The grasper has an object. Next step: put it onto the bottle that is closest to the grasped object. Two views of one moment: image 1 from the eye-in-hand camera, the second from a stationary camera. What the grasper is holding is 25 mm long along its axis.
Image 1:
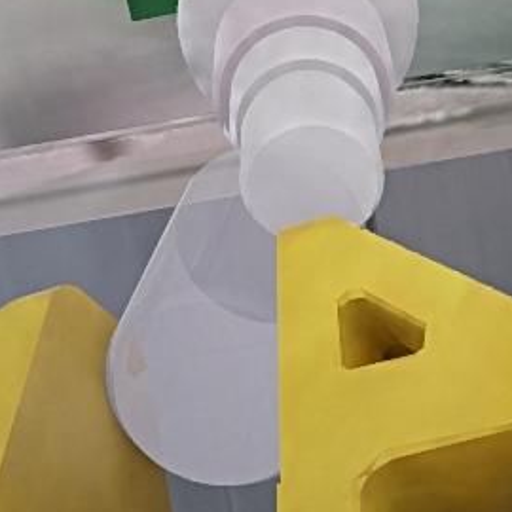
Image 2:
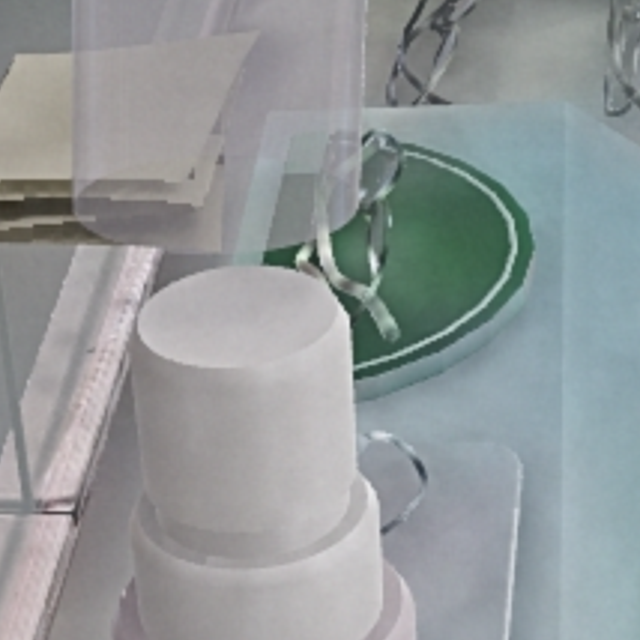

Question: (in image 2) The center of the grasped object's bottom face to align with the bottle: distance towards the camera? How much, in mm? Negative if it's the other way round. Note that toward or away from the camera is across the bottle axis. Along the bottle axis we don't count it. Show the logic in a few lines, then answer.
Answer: Image 2: leading end at [214, 202], bottle at [236, 313]
Image 1: leading end at [270, 236], bottle at [311, 186]
Let g be the gap along the axis, d the offset away from image 2's camera, and s the offset to the right in image 2
s ≈ -0.8 mm
In image 2 it looks 6.5 mm out along the axis: 0.87 g + 0.5 d = 6.5
In image 1 it looks -3.7 mm across the axis (right is positive): -0.96 d - 0.3 s = -3.7
Solving: g = 5.1 mm, d = 4.1 mm
Final answer: +4.1
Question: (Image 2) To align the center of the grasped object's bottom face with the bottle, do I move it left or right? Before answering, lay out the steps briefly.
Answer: Leading end at [214, 202], bottle at [236, 313]
Gap along the axis ≈ 5.1 mm
Pushed straight on, it lands at [220, 280]
Its miss has a component of 13.8 px left
Scale that way ≈ 17.36 px/mm
Offset = 13.8 / 17.36 = 0.8 mm
Final answer: right
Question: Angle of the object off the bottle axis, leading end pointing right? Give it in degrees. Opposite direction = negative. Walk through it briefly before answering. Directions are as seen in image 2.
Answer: Leading end at [214, 202]
10 mm back along its center line: [217, 33]
If it were straight, that would be at [202, 42]
The difference has a component of 15.9 px right
At about 18.21 px/mm, that's 15.9 / 18.21 = 0.9 mm
Its back end leans asin(0.9 / 10) = 5° that way, so its leading end points left
Final answer: -5
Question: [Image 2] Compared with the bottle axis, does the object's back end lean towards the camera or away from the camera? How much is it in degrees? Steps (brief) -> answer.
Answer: Leading end at [214, 202]
10 mm back along its center line: [217, 33]
If it were straight, that would be at [202, 42]
The difference has a component of 8.6 px away from the camera
At about 7.27 px/mm, that's 8.6 / 7.27 = 1.2 mm
Its back end leans asin(1.2 / 10) = 7° that way, so its leading end points towards the camera
Final answer: away, 7°
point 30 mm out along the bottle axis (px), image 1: [321, 381]
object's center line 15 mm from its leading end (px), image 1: [239, 322]
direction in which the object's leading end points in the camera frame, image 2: [0.08, 0.87, 0.49]
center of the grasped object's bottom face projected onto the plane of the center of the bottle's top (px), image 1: [270, 208]
